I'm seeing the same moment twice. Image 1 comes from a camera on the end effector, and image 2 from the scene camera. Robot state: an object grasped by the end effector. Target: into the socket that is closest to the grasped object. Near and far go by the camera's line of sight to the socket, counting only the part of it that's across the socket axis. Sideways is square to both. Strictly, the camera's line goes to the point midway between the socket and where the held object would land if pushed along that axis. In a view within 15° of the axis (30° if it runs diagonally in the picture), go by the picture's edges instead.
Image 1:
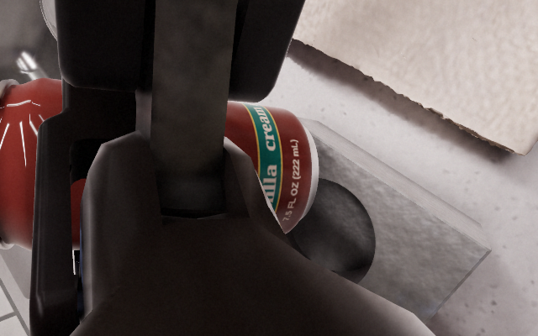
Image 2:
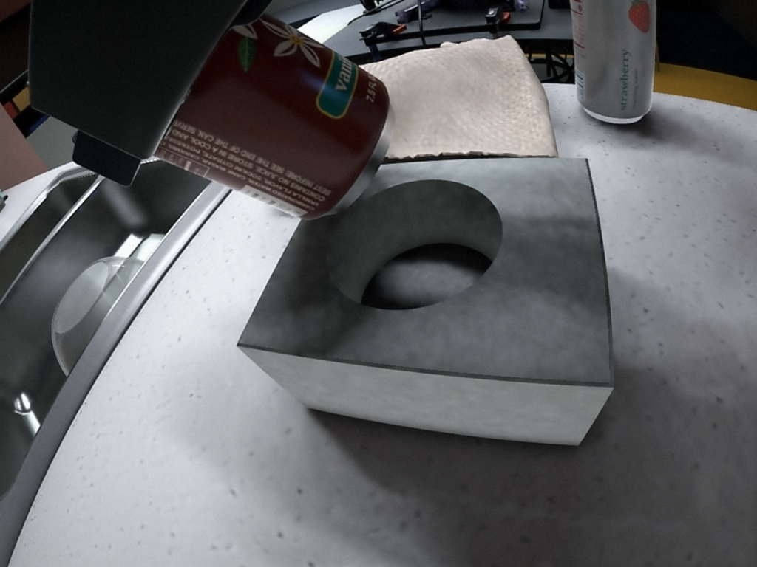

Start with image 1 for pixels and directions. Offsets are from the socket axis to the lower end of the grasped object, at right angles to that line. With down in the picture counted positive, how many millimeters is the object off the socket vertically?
-32.7 mm
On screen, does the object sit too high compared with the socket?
Yes
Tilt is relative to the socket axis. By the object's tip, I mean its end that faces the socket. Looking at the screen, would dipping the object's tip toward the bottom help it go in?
No
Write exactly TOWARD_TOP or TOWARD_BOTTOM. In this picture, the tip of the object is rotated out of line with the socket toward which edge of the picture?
TOWARD_BOTTOM
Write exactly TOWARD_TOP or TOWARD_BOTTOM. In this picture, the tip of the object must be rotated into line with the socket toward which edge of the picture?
TOWARD_TOP
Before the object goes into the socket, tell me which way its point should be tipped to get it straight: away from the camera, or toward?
Away
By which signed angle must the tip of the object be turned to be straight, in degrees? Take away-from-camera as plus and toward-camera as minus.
+32°
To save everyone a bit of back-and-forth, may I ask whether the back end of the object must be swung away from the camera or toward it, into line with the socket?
Toward
